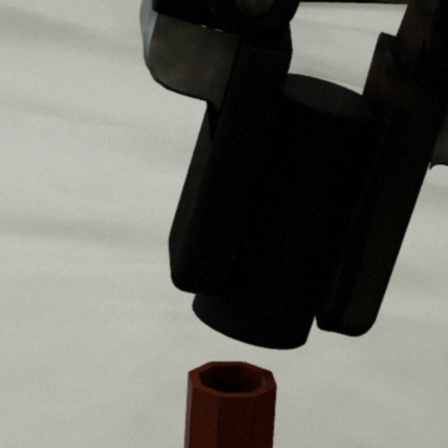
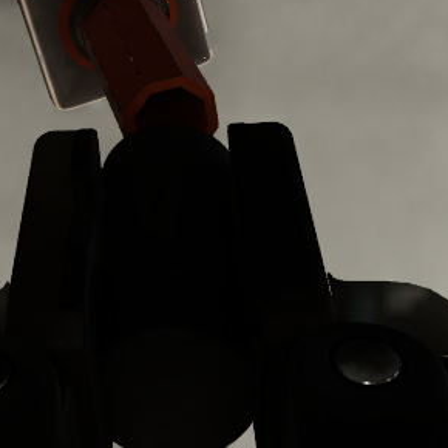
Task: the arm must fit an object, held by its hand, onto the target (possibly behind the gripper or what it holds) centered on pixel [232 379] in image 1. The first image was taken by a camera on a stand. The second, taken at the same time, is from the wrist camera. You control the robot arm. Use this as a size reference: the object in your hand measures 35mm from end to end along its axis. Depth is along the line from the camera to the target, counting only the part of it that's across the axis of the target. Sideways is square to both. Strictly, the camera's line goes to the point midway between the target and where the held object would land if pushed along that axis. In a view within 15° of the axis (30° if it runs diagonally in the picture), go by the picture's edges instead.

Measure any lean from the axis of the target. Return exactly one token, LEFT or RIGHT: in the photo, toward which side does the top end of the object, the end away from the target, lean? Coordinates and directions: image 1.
RIGHT

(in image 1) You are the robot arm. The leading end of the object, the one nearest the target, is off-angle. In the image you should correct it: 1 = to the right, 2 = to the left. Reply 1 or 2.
1

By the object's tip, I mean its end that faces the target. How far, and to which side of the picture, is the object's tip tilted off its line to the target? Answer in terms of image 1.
14° to the left

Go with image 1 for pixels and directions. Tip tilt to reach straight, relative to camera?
4° away from the camera.

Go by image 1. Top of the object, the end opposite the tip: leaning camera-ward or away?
Away

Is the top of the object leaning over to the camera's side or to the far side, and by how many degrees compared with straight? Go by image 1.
To the far side, 4 degrees.

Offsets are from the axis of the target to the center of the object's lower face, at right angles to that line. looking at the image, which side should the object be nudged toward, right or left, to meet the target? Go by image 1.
left

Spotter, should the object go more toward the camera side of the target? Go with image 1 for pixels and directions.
Yes
